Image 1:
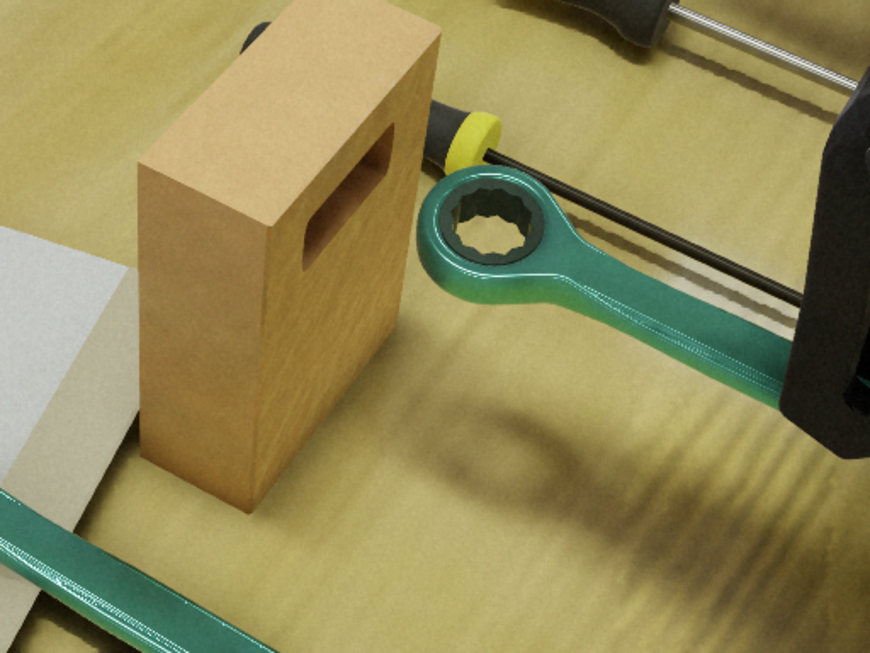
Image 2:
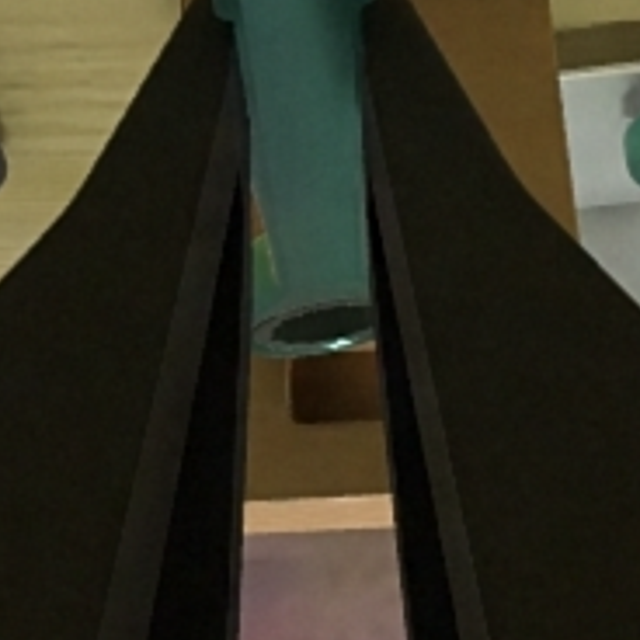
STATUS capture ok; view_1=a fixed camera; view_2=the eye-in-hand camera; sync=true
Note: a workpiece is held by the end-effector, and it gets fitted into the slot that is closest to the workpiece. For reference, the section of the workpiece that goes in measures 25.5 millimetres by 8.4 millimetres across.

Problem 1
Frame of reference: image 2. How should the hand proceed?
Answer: Twist the workpiece 8° clockwise, as seen from its rear end. Shift the workpiece 9.8 mm right and 3.6 mm toward the bottom of the picture. Then guide it straight in.

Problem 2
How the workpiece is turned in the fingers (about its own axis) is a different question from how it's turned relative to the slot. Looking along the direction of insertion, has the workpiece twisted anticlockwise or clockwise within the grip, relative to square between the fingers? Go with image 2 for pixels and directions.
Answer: anticlockwise

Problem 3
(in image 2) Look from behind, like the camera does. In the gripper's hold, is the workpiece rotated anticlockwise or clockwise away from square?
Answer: It's rotated anticlockwise by 8 degrees.

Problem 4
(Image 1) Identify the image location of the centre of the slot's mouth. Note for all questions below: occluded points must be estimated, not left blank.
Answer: [349, 196]

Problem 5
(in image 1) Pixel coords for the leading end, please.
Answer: [425, 203]

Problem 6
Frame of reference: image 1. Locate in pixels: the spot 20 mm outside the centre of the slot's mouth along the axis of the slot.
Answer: [451, 245]

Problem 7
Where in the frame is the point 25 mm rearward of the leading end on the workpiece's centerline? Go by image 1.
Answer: [553, 264]

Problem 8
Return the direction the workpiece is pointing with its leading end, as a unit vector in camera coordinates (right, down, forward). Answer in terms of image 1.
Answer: [-0.87, -0.43, 0.22]

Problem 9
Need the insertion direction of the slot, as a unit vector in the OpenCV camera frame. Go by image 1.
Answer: [-0.87, -0.43, 0.23]

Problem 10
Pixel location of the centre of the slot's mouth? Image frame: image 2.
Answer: [398, 370]

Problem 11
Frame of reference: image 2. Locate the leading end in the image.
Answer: [323, 322]

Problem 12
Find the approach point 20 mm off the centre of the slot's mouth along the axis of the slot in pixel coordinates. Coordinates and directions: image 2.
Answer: [402, 329]

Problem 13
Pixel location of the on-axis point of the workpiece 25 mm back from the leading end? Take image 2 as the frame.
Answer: [318, 259]

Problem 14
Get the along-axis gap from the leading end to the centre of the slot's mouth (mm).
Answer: 10.1 mm

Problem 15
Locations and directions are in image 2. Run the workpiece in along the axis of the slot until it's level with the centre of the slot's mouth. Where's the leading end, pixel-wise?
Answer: [325, 343]

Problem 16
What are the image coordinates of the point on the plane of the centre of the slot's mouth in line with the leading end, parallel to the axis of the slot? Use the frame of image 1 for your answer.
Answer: [375, 179]
